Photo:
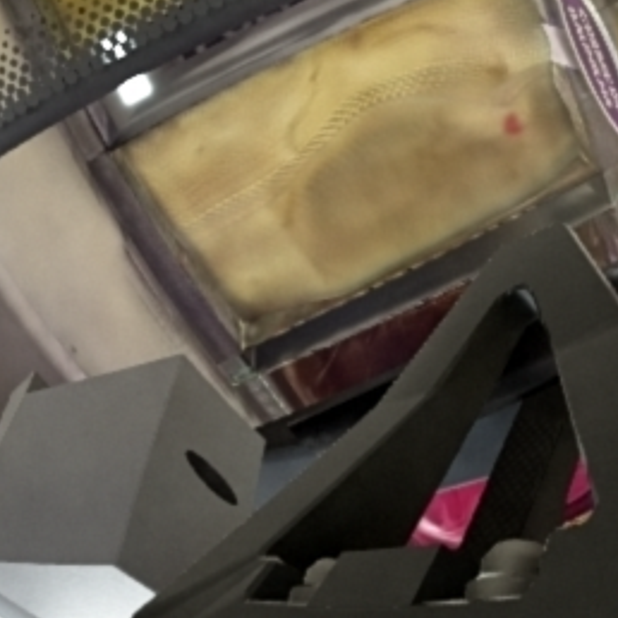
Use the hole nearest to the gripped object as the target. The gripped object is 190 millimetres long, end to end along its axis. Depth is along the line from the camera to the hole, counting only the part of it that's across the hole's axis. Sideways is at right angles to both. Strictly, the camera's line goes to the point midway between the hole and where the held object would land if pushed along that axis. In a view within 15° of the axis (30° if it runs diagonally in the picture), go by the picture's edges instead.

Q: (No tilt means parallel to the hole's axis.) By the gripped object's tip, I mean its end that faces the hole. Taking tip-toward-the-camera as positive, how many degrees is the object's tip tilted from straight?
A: -12 degrees

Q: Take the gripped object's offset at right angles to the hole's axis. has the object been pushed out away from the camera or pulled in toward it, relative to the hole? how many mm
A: pulled in toward the camera, 3 mm

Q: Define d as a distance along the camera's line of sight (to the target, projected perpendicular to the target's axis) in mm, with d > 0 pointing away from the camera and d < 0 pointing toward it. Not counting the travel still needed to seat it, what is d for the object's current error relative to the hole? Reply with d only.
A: -3

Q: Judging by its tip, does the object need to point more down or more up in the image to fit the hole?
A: up

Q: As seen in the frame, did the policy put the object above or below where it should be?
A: Above

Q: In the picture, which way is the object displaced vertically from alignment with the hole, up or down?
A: Up
